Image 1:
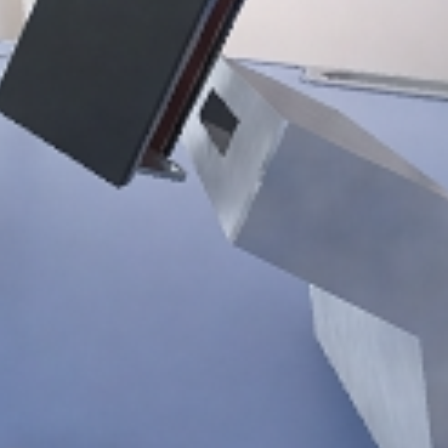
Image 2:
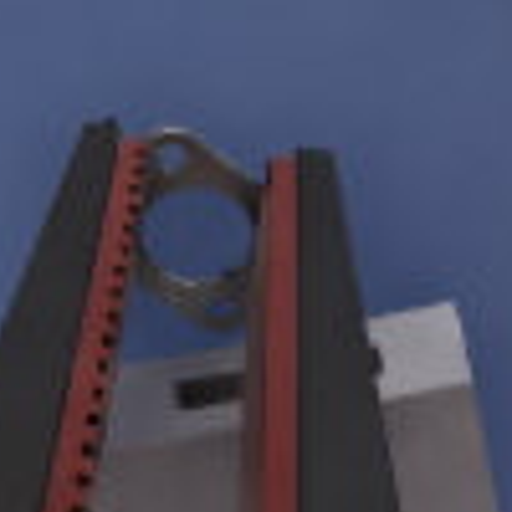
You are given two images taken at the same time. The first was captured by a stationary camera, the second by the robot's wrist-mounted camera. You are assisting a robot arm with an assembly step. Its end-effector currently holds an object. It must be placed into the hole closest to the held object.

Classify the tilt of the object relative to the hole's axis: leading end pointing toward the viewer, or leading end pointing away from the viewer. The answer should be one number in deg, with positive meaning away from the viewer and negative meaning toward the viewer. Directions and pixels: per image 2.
-1
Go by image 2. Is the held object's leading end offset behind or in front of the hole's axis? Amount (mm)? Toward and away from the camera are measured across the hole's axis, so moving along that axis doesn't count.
10.2 mm behind
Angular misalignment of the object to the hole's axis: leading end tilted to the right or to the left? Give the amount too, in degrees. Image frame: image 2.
1 degree right
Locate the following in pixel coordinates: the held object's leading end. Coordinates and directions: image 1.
[186, 176]
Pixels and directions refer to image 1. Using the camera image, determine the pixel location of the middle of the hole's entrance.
[216, 118]
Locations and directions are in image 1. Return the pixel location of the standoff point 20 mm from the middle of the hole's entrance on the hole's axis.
[105, 64]
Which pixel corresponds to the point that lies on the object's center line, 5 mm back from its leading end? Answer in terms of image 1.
[157, 162]
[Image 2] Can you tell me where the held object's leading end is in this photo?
[228, 331]
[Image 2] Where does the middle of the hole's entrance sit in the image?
[276, 379]
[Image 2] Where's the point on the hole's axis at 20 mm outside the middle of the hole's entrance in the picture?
[239, 246]
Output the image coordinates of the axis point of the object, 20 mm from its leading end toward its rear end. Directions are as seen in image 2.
[186, 201]
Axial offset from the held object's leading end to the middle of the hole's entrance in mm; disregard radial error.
1.9 mm
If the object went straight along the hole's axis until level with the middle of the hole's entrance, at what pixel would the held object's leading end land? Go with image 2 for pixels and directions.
[231, 342]
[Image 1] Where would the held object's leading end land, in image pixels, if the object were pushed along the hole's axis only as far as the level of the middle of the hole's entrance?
[197, 182]
